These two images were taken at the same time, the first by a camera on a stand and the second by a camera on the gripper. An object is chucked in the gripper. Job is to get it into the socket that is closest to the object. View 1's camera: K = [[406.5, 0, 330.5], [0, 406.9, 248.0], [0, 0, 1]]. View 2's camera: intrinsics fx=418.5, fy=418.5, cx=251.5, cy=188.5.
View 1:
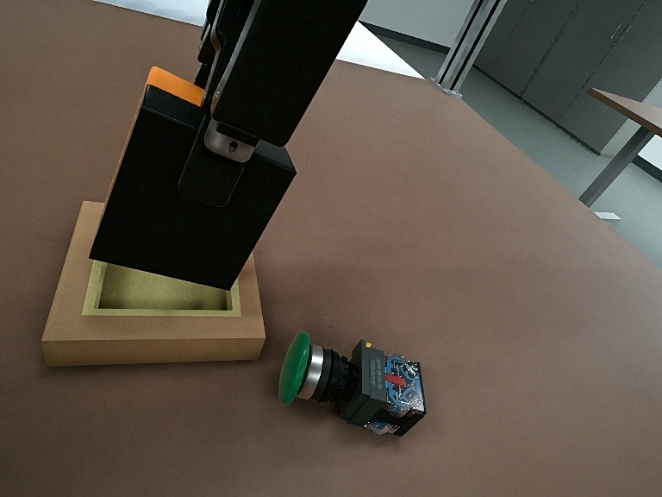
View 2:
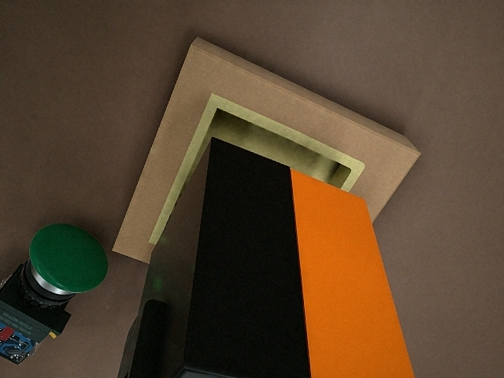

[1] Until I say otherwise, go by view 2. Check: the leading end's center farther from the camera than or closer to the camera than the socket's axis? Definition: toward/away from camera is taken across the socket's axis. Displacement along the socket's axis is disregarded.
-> closer
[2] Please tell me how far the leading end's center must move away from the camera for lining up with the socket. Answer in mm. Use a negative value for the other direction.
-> +3.5
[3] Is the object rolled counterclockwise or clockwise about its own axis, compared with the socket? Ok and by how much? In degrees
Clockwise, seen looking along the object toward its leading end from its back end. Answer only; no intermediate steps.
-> 1° clockwise
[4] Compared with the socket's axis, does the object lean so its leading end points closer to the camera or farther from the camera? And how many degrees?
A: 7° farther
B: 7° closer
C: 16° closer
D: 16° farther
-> C
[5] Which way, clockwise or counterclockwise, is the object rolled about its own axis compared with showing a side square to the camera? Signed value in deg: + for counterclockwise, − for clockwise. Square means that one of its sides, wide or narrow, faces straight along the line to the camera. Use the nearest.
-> -26
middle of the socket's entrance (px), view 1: (169, 266)
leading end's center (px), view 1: (166, 240)
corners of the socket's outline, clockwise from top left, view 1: (110, 226), (226, 235), (233, 310), (93, 308)
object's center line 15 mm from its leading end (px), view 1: (176, 219)
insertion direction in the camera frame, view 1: [-0.32, 0.72, 0.61]
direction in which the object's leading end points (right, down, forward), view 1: [-0.51, 0.75, 0.42]
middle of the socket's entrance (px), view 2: (252, 204)
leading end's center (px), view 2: (251, 225)
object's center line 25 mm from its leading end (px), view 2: (251, 275)
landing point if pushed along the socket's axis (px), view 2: (251, 198)
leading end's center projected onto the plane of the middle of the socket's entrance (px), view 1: (164, 268)
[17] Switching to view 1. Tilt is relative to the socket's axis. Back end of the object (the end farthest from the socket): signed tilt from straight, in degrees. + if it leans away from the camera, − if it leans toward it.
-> 7°
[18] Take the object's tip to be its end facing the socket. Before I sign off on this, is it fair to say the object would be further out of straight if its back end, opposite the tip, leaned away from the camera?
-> Yes
